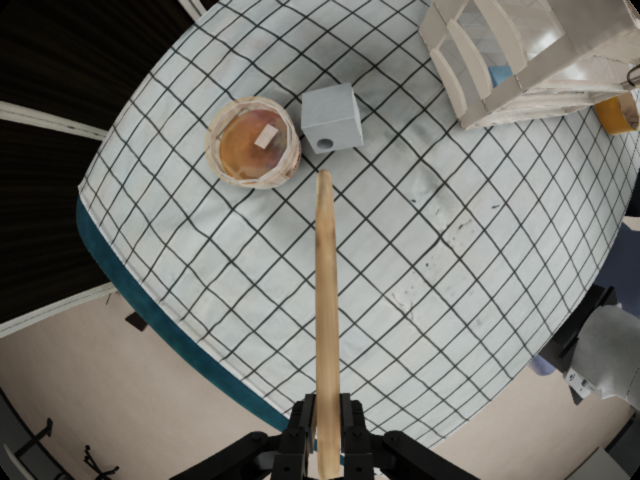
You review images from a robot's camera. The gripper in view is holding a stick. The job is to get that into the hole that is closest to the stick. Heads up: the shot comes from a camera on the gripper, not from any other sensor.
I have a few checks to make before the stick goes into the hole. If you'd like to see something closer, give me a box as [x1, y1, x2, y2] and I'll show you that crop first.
[280, 110, 400, 230]
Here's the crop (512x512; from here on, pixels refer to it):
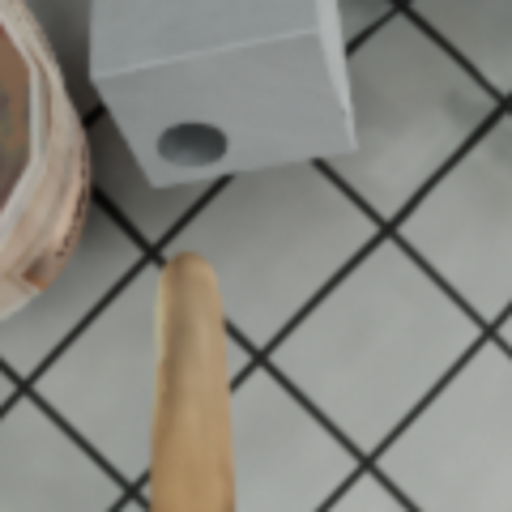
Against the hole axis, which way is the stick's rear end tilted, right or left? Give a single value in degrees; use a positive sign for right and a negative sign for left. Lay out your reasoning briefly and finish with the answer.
Leading end at (187, 260)
30 mm back along its center line: (190, 397)
If it were straight, that would be at (190, 400)
The difference has a component of 0.3 px right
At about 5.57 px/mm, that's 0.3 / 5.57 = 0.1 mm
Its rear end leans asin(0.1 / 30) = 0° that way
Answer: 0
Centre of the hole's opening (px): (192, 145)
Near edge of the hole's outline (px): (191, 122)
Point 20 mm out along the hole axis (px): (194, 223)
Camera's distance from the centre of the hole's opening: 24.1 cm
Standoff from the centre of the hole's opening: 29.3 mm
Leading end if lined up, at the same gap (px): (195, 262)
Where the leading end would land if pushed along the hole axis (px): (184, 143)
